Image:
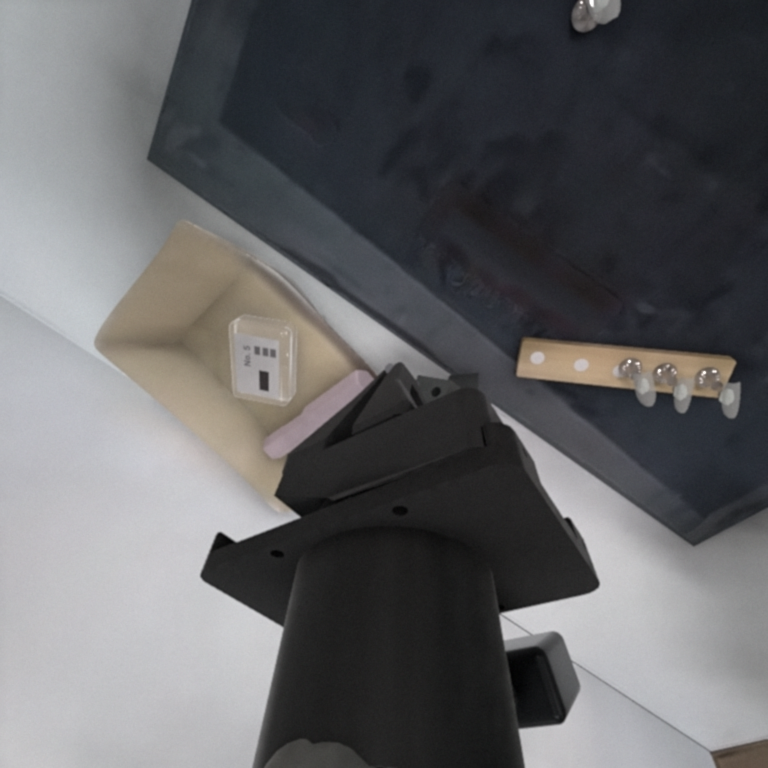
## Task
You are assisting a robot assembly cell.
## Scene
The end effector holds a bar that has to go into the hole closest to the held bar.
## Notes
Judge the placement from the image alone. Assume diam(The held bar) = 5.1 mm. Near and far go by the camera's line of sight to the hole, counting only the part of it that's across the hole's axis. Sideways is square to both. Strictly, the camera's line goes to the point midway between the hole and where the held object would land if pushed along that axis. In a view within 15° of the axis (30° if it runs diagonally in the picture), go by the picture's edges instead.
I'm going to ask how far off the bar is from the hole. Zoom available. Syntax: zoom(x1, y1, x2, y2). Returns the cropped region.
zoom(370, 350, 470, 450)
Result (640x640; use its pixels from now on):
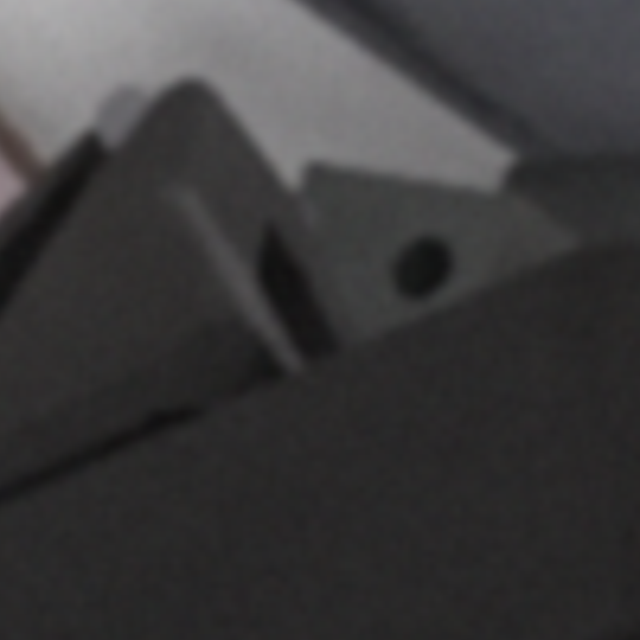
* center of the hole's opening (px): (422, 268)
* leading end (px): (288, 228)
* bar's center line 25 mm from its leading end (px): (133, 124)
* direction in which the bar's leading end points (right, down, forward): [0.51, 0.31, 0.80]
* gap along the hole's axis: 10.3 mm
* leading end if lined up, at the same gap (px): (357, 222)
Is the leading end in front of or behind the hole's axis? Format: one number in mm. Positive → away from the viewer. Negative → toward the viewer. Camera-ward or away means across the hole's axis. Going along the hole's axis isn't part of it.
5.5
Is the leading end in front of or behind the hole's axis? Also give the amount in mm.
behind, 5.5 mm
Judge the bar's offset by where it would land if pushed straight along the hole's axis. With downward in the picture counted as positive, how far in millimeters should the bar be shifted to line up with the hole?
-3.5 mm
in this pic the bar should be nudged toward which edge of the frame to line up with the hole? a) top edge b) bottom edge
a
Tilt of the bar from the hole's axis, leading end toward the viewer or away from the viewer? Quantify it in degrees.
away, 7°
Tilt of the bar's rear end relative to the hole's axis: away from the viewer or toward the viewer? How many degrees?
toward, 7°
